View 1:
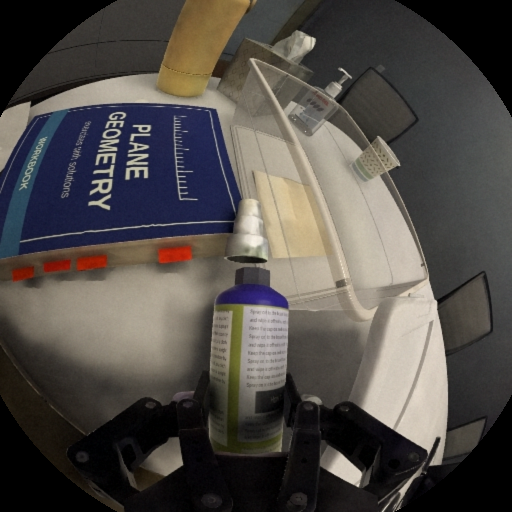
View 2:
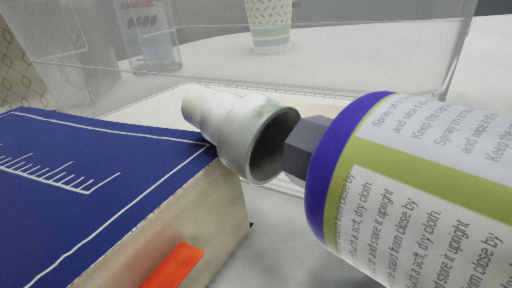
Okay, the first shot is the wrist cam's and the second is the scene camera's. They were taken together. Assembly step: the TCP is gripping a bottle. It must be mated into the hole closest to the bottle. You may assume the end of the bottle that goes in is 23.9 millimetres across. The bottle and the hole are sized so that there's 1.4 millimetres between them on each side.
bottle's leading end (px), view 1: (253,272)
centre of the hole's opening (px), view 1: (245,259)
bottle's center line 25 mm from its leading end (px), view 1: (251,307)
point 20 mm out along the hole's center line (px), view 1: (243,288)
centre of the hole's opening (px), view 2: (275,147)
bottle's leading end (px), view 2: (305,149)
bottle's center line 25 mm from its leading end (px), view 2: (370,175)
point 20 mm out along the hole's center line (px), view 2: (323,173)
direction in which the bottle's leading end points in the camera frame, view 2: [-0.68, -0.31, 0.67]
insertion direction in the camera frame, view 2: [-0.73, -0.42, 0.54]
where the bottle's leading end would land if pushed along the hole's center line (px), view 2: (287,139)
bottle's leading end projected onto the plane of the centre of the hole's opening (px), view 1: (254,261)
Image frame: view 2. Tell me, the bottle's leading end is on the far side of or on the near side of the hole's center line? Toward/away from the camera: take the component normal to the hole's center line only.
far side
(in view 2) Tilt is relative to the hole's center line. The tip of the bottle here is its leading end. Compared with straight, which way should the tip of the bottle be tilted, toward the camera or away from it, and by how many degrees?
Toward the camera, 9°
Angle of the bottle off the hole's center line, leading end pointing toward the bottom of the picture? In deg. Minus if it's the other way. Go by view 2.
4
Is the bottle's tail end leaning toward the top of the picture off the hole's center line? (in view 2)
yes
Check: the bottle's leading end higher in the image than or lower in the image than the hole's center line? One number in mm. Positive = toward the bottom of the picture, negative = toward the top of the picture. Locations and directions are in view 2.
-4.4
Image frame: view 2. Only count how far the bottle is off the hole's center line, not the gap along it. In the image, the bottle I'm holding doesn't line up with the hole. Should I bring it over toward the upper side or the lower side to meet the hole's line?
lower
